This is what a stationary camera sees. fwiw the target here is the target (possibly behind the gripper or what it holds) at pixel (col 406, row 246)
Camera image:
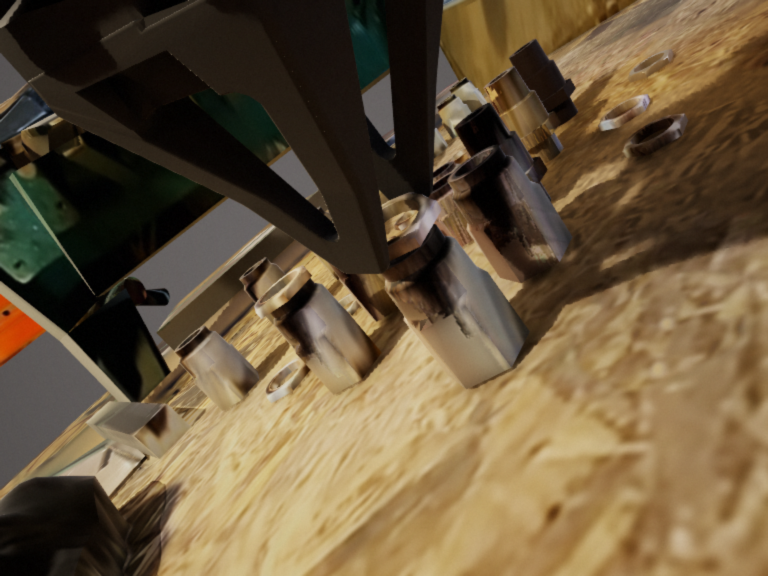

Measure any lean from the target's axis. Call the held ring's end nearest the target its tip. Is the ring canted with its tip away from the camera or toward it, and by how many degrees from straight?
Tip away from the camera, 14°
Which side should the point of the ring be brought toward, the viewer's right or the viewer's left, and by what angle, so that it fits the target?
The viewer's right, 3°
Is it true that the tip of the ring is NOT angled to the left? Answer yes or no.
no
